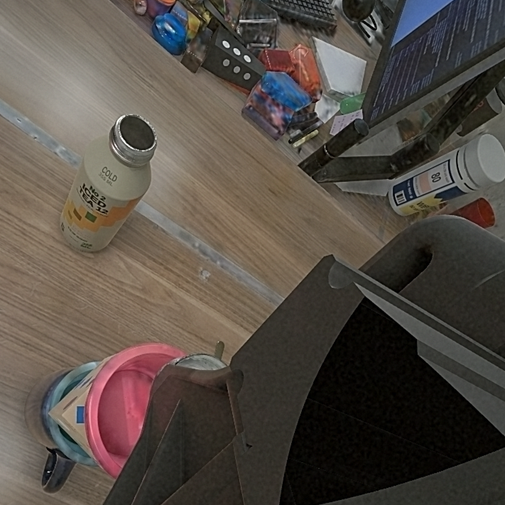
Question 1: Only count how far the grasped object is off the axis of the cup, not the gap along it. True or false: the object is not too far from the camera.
False
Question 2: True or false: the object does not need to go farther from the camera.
True
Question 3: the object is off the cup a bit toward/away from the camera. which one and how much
away, 3.1 mm
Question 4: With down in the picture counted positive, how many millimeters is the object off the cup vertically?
-6.8 mm
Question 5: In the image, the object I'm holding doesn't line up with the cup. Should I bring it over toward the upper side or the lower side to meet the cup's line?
lower
